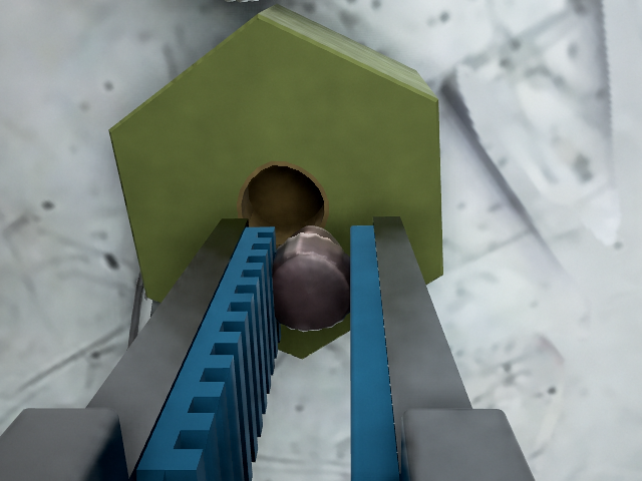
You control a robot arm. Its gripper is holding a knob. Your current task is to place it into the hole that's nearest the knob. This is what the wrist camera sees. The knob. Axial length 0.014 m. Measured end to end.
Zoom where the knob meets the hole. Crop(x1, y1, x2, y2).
crop(150, 70, 410, 330)
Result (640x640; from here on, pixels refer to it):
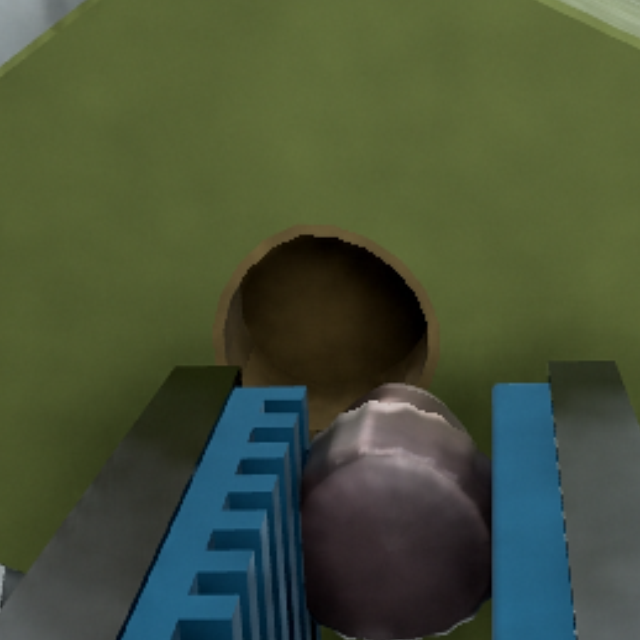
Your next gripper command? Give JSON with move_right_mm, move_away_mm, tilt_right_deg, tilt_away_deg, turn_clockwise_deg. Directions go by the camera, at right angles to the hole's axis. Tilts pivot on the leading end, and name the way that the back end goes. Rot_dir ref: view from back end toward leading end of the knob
{"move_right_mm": -5.6, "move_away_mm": -3.0, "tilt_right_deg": 0, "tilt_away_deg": 0, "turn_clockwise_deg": 0}
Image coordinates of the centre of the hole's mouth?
(324, 336)
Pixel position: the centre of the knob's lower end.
(401, 439)
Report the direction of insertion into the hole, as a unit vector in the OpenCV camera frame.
[0.03, -0.39, 0.92]
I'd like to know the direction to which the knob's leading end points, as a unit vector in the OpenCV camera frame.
[0.03, -0.39, 0.92]
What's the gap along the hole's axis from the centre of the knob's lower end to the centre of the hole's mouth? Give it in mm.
7 mm
